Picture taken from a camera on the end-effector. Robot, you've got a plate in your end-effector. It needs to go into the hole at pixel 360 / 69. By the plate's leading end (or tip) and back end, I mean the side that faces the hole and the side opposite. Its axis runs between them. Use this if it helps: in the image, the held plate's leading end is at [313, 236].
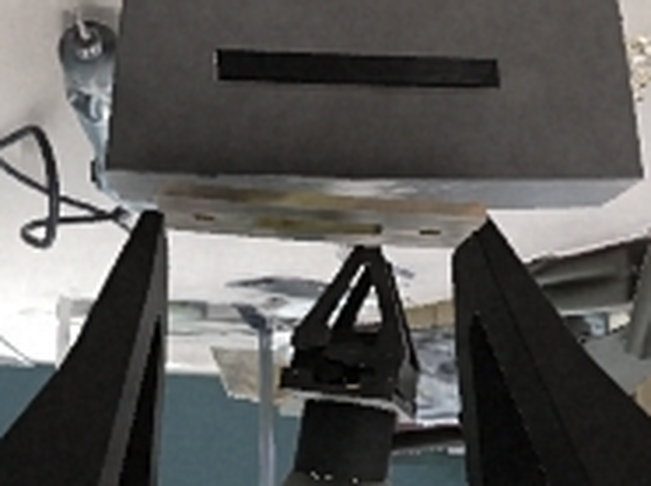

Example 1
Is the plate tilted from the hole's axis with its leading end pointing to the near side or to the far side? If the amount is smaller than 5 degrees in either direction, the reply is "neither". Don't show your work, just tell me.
neither

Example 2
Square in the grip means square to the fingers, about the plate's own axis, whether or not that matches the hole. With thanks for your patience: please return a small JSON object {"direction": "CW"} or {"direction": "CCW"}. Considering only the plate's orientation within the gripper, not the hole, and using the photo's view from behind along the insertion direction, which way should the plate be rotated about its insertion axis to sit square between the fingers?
{"direction": "CCW"}

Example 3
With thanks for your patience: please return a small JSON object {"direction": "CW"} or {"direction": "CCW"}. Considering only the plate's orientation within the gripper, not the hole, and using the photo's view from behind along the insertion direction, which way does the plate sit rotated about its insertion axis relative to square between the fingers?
{"direction": "CW"}

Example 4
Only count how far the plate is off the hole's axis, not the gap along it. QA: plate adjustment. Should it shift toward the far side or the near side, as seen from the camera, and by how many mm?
Far side, 30.7 mm

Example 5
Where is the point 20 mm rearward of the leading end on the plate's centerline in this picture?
[322, 202]

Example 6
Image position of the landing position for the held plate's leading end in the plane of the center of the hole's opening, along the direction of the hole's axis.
[312, 238]

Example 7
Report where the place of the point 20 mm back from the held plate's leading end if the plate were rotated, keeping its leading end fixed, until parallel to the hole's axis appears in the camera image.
[324, 208]

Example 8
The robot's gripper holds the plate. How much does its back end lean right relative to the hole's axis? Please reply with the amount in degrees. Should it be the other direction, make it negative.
-2

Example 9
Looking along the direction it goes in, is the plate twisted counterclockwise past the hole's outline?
No.

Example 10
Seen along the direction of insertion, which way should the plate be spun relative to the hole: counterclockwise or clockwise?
It should be spun counterclockwise.

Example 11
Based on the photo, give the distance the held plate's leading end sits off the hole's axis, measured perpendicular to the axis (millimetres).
30.7 mm
